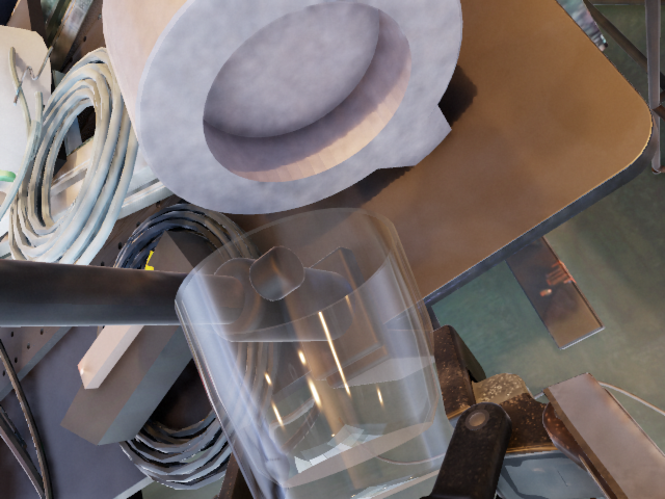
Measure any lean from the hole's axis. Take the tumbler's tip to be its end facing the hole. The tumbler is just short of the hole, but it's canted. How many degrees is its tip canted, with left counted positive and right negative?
-3°

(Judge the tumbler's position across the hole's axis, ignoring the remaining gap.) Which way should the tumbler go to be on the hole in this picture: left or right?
right

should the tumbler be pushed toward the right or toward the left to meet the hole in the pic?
toward the right

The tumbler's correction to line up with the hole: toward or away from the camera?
Toward

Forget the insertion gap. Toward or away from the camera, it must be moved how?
Toward the camera

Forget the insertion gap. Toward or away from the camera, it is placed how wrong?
Too far away from the camera
